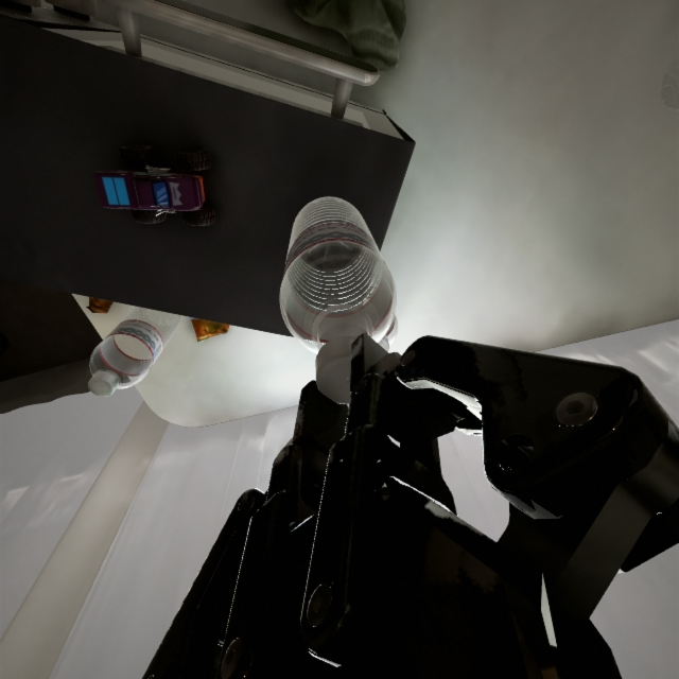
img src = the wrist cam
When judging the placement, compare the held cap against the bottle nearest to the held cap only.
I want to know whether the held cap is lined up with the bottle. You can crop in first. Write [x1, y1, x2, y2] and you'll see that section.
[260, 250, 420, 410]
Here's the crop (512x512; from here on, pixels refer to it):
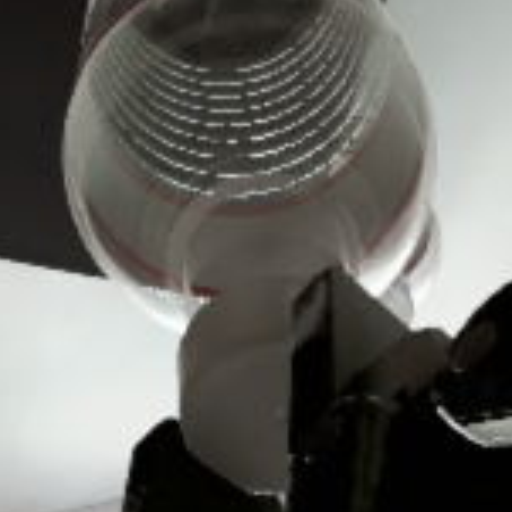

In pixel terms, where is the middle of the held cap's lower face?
(276, 362)

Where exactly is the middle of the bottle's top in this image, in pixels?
(265, 265)

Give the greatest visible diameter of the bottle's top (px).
195

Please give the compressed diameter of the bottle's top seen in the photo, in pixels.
171

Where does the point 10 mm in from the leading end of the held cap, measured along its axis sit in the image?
(280, 405)

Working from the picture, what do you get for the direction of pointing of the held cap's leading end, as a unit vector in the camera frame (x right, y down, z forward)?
[-0.05, -0.50, 0.87]

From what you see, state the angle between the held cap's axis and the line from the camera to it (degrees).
33.8

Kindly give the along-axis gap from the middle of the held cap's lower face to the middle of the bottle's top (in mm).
14.9

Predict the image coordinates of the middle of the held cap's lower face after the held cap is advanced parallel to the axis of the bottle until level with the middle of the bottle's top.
(269, 306)

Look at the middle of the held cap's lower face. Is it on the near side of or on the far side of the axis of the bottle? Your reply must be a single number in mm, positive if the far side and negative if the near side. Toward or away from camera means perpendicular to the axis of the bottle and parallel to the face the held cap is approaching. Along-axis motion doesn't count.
7.1

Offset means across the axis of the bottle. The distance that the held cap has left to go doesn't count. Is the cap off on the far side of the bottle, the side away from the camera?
Yes

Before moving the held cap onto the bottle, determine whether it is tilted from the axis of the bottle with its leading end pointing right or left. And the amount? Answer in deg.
0.3° right
